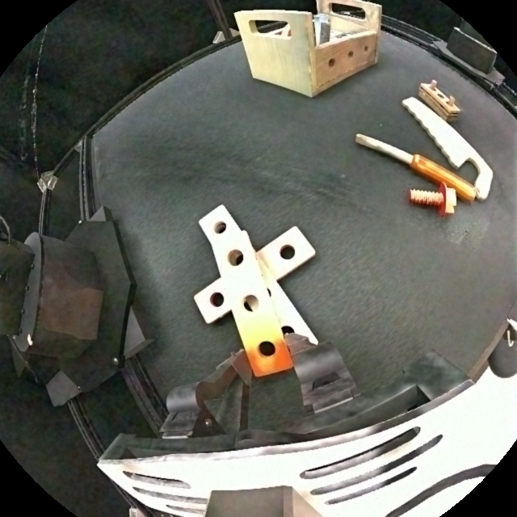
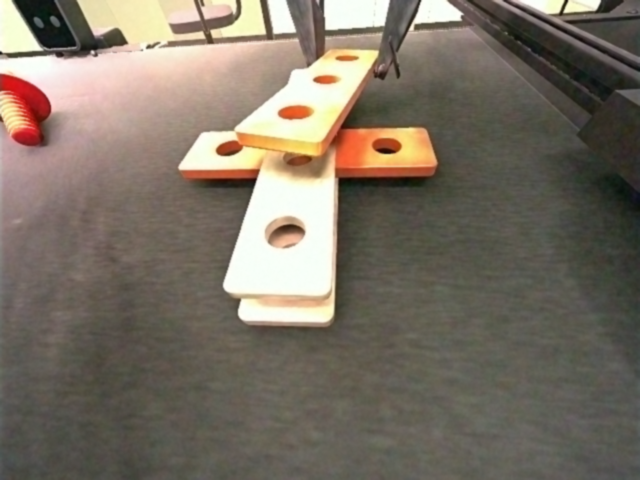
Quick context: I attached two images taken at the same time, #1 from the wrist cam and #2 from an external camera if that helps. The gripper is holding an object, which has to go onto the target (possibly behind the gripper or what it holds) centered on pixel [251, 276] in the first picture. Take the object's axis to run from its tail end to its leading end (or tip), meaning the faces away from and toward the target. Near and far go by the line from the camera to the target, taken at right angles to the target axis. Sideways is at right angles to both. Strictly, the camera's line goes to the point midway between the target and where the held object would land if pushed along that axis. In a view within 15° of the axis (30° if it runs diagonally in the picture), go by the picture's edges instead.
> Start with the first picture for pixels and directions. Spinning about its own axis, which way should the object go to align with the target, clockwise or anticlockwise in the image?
It should go anticlockwise.

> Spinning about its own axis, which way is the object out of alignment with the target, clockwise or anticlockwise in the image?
It's out clockwise.

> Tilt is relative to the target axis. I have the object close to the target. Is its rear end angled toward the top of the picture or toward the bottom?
Bottom

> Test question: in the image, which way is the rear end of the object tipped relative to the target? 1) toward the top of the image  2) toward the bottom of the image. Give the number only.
2

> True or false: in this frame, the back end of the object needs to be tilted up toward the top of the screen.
True

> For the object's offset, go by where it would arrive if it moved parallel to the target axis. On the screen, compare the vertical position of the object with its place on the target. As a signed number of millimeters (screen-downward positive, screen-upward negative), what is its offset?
+18.8 mm

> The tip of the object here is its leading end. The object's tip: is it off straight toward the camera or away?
Away, by 3°.

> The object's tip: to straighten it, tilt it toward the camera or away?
Toward, by 3°.

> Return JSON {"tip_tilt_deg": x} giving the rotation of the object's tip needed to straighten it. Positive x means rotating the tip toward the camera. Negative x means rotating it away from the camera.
{"tip_tilt_deg": 3}

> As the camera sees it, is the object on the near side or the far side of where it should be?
the near side

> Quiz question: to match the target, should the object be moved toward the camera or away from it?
Away from it

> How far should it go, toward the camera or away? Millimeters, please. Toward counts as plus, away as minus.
-12.4 mm
